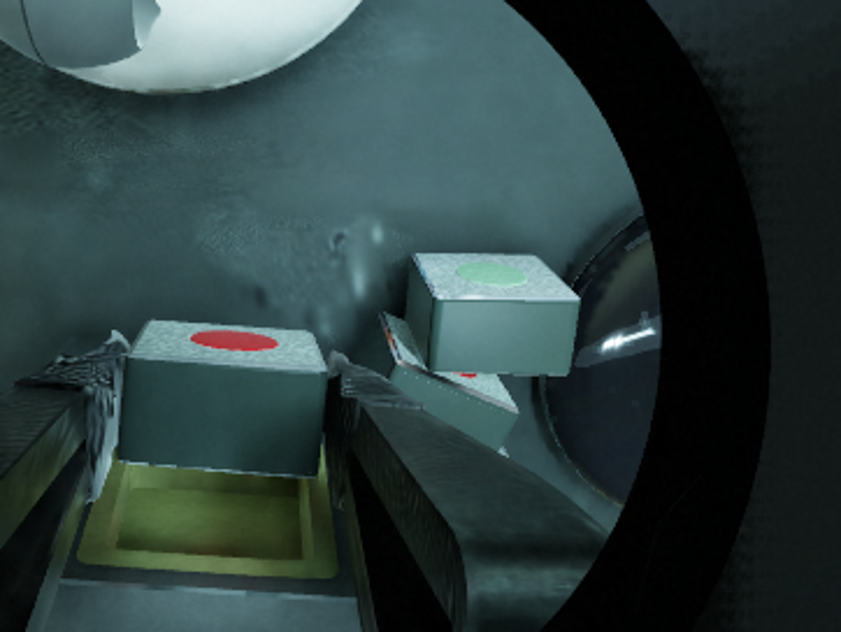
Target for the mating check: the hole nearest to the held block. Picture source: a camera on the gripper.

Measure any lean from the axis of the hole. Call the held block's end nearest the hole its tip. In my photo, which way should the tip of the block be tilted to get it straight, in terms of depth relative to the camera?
Away from the camera
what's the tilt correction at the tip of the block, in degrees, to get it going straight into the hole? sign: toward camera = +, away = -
-14.7°
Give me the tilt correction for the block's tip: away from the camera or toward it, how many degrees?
Away from the camera, 14.7°
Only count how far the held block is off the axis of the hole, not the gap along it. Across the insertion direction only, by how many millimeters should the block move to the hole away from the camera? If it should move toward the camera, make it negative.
+1.7 mm
